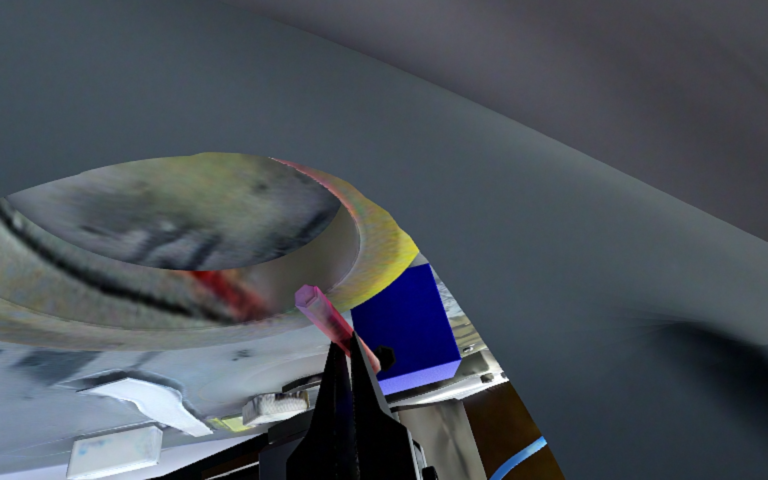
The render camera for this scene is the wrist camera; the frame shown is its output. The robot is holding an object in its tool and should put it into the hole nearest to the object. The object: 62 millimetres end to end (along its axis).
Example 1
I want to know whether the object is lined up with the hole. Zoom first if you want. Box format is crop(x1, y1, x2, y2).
crop(320, 310, 420, 410)
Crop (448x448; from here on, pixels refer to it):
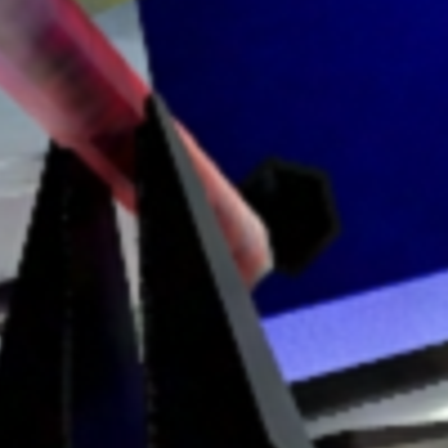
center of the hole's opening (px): (282, 215)
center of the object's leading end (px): (238, 259)
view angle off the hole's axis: 13°
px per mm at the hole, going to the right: 11.1
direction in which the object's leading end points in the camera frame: [0.25, 0.58, 0.77]

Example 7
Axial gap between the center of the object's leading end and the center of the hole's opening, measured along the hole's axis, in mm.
Unclear from nearly end-on: probably 0 to 7 mm. A side view would settle it.

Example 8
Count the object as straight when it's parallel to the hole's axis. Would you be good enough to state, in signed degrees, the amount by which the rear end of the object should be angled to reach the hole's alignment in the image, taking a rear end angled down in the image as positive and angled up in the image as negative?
+6°

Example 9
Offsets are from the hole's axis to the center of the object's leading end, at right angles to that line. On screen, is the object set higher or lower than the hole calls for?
lower

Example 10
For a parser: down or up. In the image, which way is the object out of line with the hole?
down

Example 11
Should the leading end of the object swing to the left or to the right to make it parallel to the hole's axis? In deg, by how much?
left, 9°

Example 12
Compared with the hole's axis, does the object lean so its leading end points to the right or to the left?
right
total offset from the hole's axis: 5 mm
